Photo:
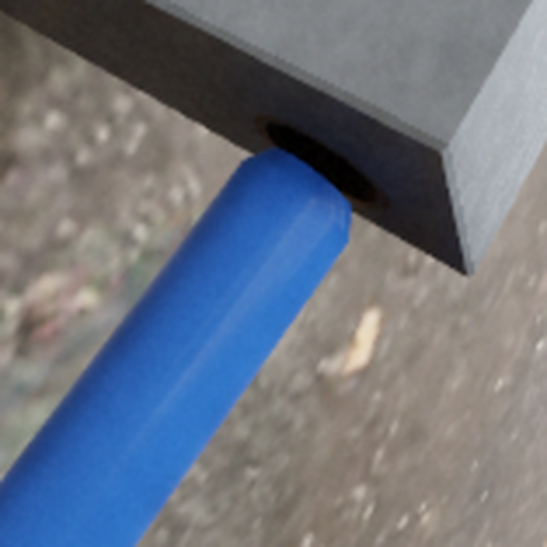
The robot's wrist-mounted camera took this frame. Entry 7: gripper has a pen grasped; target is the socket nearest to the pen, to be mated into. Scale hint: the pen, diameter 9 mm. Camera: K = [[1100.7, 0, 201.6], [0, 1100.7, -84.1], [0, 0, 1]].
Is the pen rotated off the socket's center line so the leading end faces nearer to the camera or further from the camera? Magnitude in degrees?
2 degrees nearer
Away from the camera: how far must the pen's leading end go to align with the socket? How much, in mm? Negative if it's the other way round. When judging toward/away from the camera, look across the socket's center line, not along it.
4
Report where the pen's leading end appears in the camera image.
(310, 179)
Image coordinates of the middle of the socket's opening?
(321, 163)
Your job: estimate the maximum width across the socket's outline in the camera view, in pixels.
136
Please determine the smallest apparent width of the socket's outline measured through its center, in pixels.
31
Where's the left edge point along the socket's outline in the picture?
(264, 125)
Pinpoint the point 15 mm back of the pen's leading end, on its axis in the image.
(178, 360)
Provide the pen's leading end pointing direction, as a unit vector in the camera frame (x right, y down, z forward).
[0.61, -0.73, 0.30]
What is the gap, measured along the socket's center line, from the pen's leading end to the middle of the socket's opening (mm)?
2
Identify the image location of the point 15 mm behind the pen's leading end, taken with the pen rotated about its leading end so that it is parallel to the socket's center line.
(190, 370)
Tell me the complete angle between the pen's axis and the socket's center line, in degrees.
4
